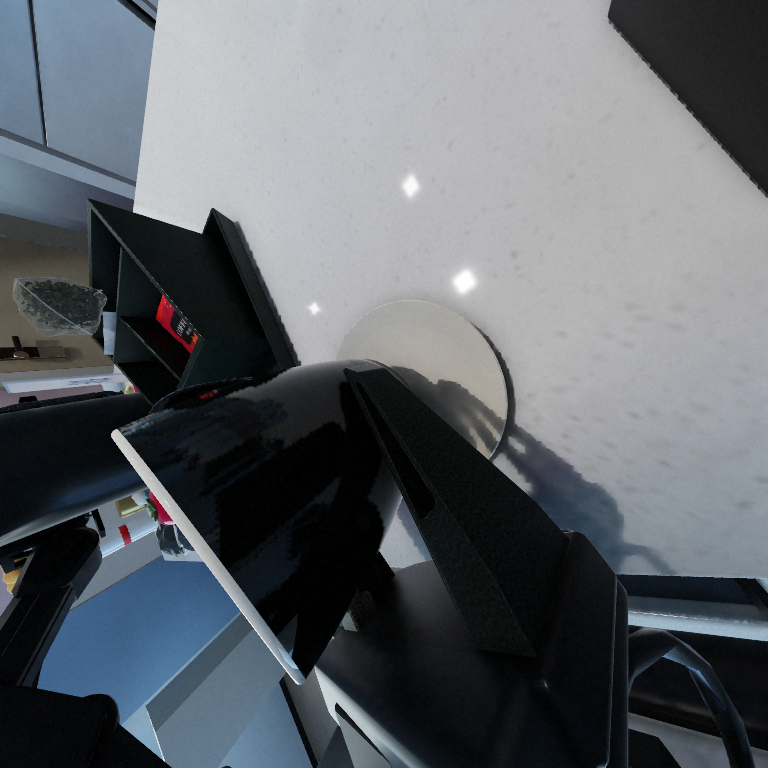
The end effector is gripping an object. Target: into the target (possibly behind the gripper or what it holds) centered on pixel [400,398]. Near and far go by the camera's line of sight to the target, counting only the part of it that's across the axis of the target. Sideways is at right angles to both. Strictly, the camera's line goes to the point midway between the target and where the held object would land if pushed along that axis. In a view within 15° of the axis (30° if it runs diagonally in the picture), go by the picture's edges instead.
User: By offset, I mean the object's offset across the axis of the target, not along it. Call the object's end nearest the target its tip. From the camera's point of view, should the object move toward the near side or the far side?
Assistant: Toward the near side.
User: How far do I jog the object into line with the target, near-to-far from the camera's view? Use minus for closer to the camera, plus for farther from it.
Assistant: -12 mm
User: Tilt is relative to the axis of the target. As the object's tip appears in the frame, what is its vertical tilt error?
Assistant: Tip tilted up
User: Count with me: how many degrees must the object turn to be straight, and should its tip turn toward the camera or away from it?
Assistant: 8 degrees, away from the camera.
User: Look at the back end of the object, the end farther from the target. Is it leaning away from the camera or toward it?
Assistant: Away
